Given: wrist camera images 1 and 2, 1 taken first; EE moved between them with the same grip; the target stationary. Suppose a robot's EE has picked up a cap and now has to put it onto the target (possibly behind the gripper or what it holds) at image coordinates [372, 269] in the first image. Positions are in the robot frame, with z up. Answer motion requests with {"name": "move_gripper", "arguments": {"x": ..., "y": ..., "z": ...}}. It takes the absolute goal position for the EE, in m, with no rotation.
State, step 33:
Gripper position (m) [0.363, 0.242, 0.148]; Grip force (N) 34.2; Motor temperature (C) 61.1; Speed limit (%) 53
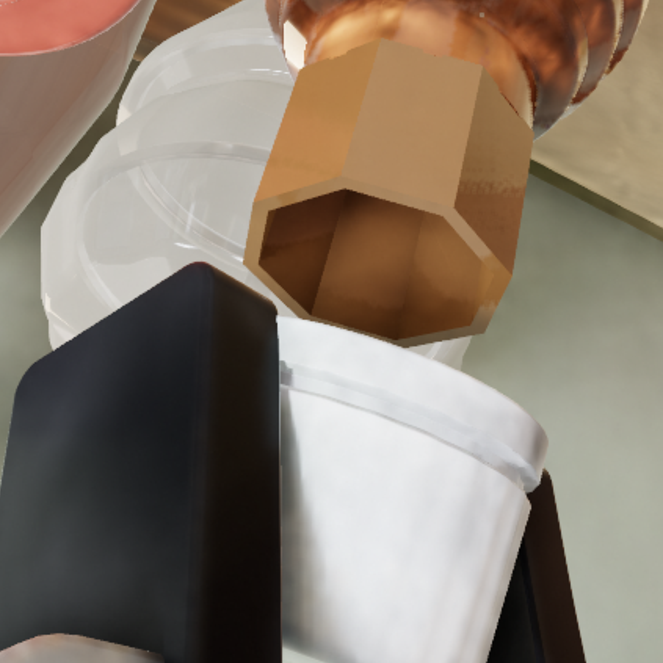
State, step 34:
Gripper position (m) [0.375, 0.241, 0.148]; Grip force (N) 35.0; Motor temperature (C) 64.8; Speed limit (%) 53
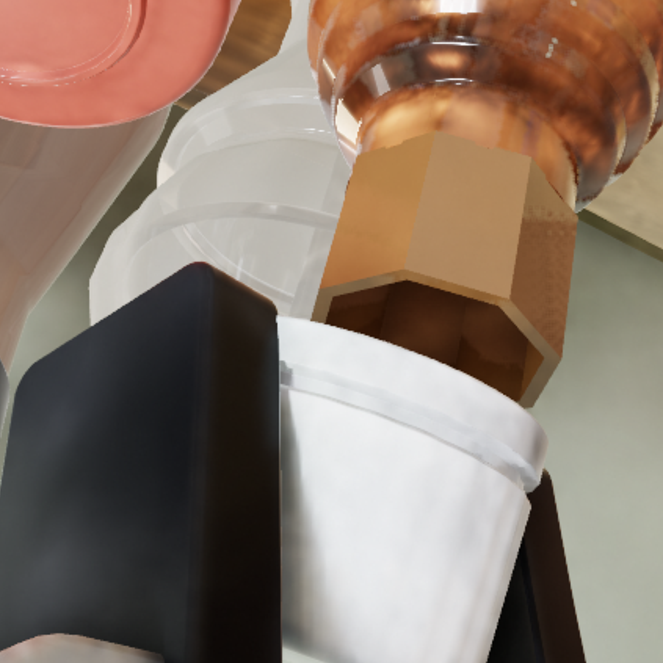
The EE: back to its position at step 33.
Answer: {"name": "move_gripper", "arguments": {"x": 0.363, "y": 0.242, "z": 0.148}}
